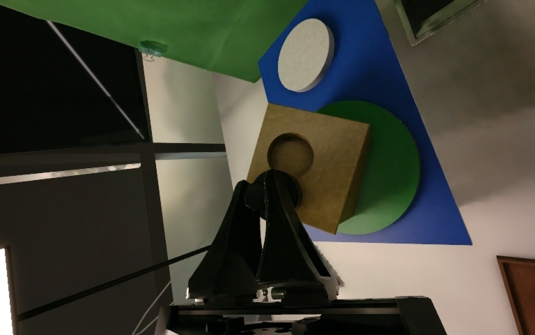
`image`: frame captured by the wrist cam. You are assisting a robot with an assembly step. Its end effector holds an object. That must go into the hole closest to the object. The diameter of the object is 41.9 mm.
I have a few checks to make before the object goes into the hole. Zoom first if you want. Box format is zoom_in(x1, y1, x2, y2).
zoom_in(160, 60, 390, 290)
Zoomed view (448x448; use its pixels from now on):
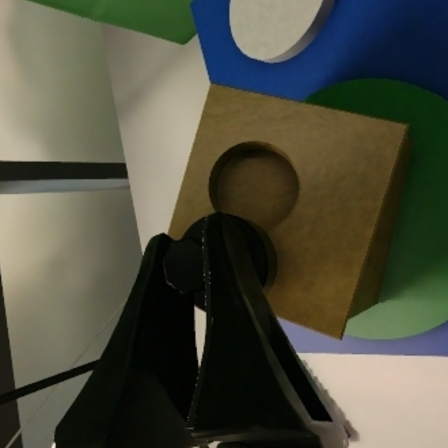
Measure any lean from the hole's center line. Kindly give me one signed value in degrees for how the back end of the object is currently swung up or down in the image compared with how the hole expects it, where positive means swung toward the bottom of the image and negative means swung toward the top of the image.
-5°
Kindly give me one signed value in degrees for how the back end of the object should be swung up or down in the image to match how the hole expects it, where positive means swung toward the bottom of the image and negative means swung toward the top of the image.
+5°
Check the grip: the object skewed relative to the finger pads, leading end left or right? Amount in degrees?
0 degrees
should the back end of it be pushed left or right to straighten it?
right
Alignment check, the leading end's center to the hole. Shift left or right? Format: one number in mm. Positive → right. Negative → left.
8.3
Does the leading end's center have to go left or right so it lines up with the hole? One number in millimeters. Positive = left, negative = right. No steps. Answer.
-8.3
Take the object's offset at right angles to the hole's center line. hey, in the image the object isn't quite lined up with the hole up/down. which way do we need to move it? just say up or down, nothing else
up
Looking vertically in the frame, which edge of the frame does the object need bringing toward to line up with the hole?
The top edge
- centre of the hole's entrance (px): x=252, y=186
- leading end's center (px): x=232, y=263
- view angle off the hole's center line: 9 degrees
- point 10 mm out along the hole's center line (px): x=249, y=184
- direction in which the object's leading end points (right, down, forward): [0.43, 0.11, 0.90]
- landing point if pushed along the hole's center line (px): x=235, y=261
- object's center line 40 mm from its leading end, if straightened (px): x=211, y=276
